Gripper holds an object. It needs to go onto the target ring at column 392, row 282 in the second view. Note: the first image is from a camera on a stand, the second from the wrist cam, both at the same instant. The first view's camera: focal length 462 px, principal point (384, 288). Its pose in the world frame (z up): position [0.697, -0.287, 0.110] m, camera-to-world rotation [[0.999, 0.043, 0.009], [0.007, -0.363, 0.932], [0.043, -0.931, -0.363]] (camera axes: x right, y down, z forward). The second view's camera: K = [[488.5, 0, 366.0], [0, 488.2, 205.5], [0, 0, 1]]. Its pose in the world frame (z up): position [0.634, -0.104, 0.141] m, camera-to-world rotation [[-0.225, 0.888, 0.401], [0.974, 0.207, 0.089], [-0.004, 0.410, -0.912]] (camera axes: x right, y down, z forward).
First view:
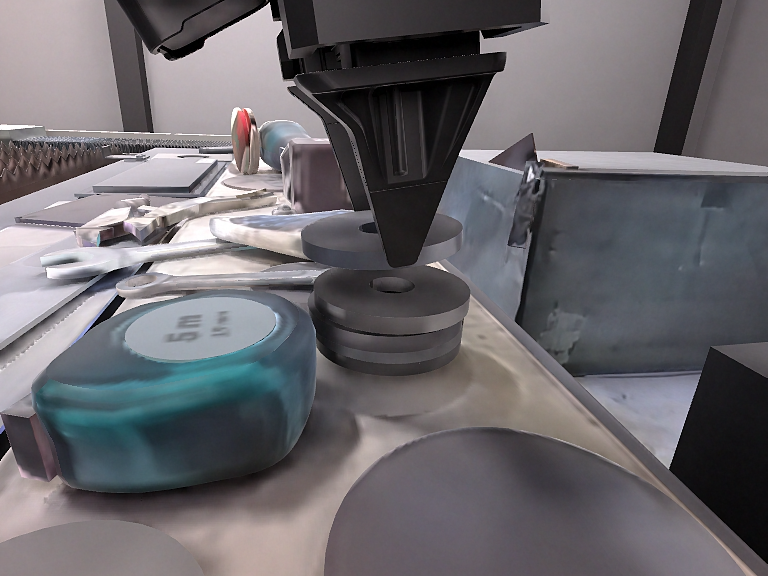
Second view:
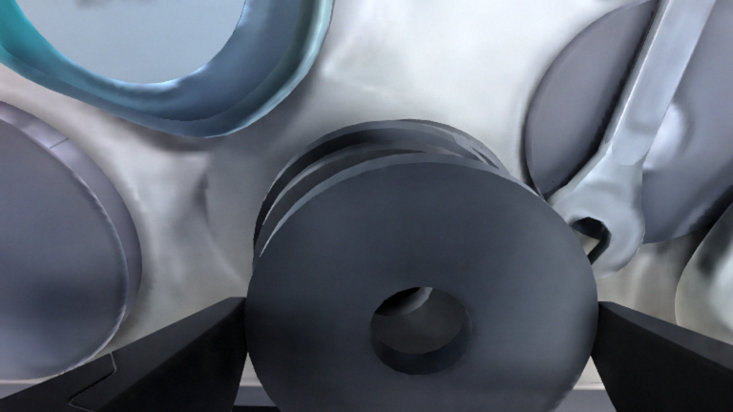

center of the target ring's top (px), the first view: (392, 284)
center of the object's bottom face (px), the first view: (382, 242)
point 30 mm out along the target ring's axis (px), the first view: (395, 223)
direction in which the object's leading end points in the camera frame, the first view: [0.04, 0.92, 0.38]
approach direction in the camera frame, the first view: [-0.04, 0.93, 0.36]
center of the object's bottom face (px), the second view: (417, 313)
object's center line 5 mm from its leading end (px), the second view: (419, 325)
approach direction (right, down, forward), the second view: [0.00, -0.41, 0.91]
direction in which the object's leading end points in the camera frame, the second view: [0.00, -0.33, 0.94]
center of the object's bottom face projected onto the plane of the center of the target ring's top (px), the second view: (410, 268)
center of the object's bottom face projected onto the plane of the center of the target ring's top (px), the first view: (380, 281)
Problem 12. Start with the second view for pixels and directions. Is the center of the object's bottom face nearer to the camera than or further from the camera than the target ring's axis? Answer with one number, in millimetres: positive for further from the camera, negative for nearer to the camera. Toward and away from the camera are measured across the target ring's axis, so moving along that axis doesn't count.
-4
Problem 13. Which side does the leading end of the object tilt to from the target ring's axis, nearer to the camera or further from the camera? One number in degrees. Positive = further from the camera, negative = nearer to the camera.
5
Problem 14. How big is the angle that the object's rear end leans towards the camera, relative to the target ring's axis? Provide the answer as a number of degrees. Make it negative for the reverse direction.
5
